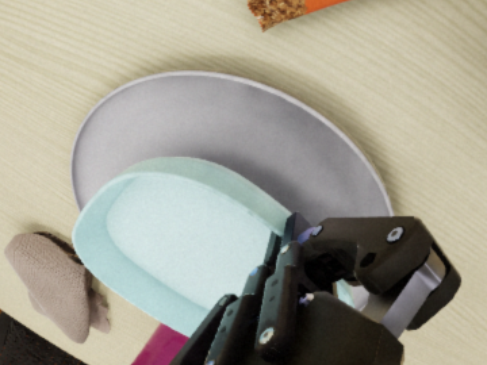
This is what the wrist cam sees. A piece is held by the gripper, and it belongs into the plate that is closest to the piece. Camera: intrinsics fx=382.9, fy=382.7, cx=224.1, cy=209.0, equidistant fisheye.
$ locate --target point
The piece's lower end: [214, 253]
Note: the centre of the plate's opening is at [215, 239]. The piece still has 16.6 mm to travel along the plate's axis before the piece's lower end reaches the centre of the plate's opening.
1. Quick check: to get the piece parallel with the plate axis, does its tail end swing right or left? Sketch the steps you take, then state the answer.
Leading end at [214, 253]
30 mm back along its center line: [200, 287]
If it were straight, that would be at [199, 285]
The difference has a component of 1.7 px right
At about 1.49 px/mm, that's 1.7 / 1.49 = 1.1 mm
Its tail end leans asin(1.1 / 30) = 2° that way, so its leading end points left
Answer: Left

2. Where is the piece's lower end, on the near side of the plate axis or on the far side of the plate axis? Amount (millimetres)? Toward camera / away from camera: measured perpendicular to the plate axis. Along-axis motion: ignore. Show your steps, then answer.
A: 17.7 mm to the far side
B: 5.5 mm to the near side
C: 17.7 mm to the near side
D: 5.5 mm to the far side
Leading end at [214, 253], plate at [215, 239]
Gap along the axis ≈ 16.6 mm
Pushed straight in, it lands at [222, 237]
Its miss has a component of 4.7 px to the near side
Scale that way ≈ 0.86 px/mm
Offset = 4.7 / 0.86 = 5.5 mm
Answer: B

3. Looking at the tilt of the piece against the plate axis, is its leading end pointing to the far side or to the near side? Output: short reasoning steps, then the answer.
Leading end at [214, 253]
30 mm back along its center line: [200, 287]
If it were straight, that would be at [199, 285]
The difference has a component of 2.3 px to the far side
At about 0.79 px/mm, that's 2.3 / 0.79 = 2.9 mm
Its tail end leans asin(2.9 / 30) = 6° that way, so its leading end points to the near side
Answer: Near side

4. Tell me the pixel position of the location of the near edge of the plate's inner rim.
[282, 97]

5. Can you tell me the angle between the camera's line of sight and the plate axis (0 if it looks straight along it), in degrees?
50°

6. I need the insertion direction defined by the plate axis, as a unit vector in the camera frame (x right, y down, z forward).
[0.32, -0.64, 0.70]

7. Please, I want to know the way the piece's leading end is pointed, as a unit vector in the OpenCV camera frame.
[0.32, -0.71, 0.62]

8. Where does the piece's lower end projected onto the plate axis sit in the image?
[208, 255]
